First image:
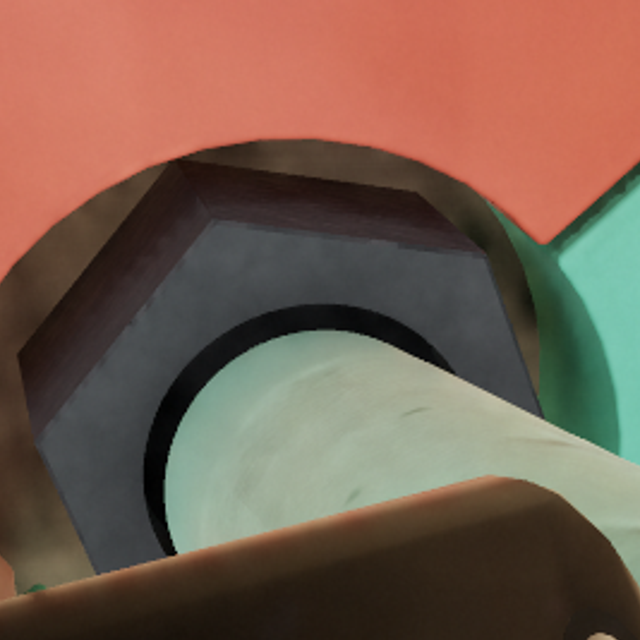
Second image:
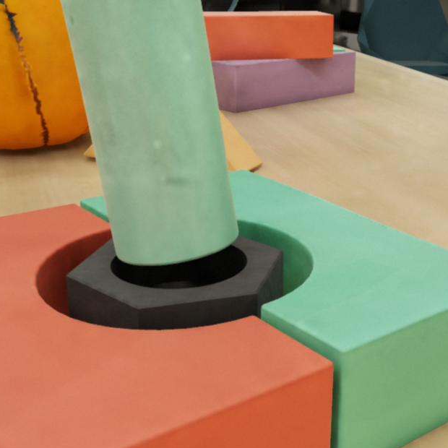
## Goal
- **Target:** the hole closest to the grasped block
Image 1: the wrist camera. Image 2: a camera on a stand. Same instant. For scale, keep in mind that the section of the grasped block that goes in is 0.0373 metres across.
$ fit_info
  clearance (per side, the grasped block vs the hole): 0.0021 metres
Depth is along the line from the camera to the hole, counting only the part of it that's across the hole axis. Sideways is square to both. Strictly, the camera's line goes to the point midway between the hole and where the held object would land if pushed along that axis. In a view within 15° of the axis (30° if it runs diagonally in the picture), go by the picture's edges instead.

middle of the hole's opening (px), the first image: (315, 468)
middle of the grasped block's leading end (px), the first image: (318, 483)
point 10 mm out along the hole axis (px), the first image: (330, 496)
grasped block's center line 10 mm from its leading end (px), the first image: (338, 500)
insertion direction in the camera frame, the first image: [-0.30, -0.30, 0.91]
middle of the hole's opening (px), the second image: (180, 261)
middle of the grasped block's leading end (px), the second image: (178, 245)
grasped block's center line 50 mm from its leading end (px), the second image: (147, 82)
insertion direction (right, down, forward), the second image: [-0.04, 0.94, 0.34]
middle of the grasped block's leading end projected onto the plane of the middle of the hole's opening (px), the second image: (179, 262)
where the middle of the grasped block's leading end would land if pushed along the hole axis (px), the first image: (310, 468)
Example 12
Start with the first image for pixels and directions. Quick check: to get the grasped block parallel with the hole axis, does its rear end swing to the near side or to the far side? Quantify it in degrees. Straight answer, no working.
far side, 7 degrees
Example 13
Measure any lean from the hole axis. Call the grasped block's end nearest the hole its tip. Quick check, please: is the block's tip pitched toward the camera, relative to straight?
No
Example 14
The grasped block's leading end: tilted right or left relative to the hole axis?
left
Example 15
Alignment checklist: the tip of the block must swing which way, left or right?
right
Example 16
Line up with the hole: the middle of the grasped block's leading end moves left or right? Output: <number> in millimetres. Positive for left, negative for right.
-0.5
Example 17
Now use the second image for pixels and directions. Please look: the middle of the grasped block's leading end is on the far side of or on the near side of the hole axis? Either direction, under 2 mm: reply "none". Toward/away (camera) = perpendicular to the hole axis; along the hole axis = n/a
none
